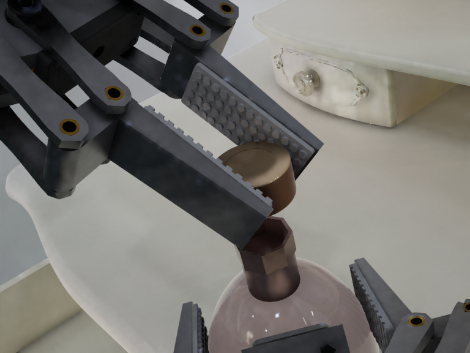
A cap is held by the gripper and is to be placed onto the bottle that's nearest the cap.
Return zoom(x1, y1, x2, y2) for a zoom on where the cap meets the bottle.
zoom(200, 130, 360, 290)
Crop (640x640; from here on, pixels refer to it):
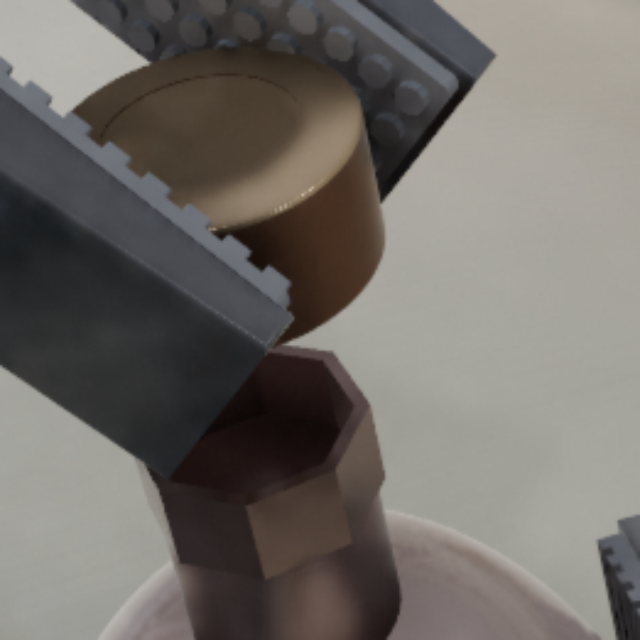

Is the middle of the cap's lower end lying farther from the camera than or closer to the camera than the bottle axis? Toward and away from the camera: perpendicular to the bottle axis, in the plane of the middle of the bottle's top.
closer

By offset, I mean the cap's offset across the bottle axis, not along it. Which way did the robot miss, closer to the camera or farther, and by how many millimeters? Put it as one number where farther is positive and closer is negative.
-1.1 mm
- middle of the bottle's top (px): (247, 420)
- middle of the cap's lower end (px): (229, 260)
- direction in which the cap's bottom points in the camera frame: [0.21, 0.80, 0.56]
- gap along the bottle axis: 20.1 mm
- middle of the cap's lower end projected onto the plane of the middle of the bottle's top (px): (270, 421)
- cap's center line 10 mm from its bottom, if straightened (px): (207, 174)
